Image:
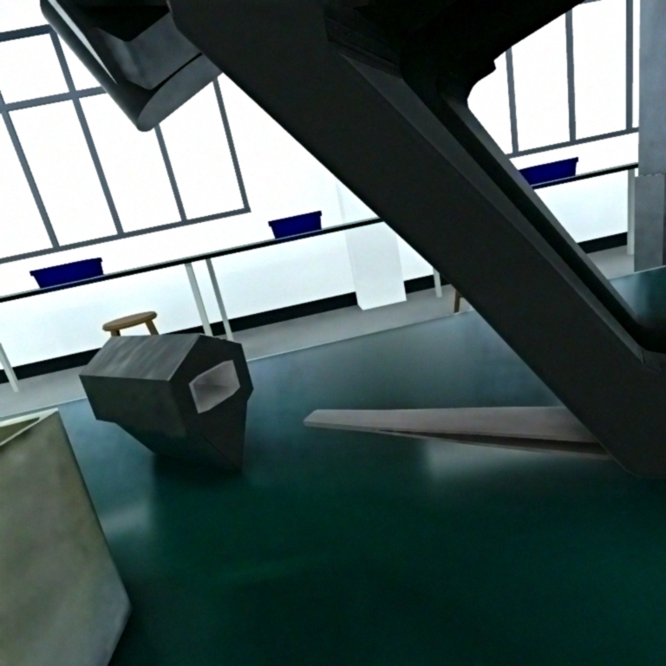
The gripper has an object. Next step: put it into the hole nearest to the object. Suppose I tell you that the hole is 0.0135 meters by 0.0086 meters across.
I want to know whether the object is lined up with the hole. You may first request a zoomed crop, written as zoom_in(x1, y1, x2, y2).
zoom_in(80, 150, 440, 510)
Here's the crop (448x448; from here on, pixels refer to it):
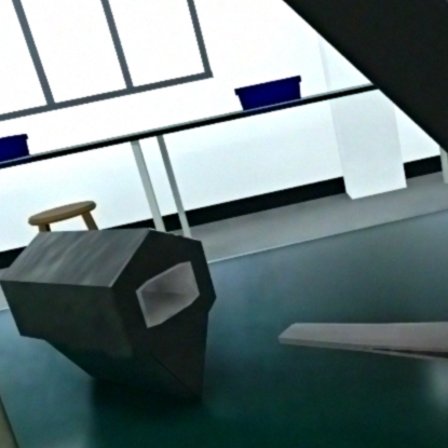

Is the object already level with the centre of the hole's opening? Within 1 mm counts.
No

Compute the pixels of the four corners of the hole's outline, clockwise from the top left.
[139, 288], [186, 262], [196, 297], [151, 326]

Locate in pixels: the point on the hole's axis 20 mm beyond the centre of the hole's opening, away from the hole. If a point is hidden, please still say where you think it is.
[241, 297]

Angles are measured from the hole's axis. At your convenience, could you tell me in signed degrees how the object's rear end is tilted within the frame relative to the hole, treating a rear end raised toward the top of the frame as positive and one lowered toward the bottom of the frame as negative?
+3°

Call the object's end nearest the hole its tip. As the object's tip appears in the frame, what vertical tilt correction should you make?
Tip tilted up

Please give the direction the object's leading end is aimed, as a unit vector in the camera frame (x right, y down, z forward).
[-0.80, 0.09, 0.60]

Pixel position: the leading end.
[287, 333]

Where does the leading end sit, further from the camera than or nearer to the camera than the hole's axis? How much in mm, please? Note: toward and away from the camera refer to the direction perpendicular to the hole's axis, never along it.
Nearer, 0.7 mm

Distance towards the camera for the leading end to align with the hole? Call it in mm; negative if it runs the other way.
-0.7

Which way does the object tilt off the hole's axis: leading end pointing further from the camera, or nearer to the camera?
Further

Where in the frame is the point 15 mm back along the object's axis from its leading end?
[360, 336]

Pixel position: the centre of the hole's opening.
[169, 293]

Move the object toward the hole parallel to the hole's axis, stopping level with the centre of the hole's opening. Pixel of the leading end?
[163, 319]

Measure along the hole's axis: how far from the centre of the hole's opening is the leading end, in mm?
32.1 mm

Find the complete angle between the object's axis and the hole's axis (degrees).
6 deg
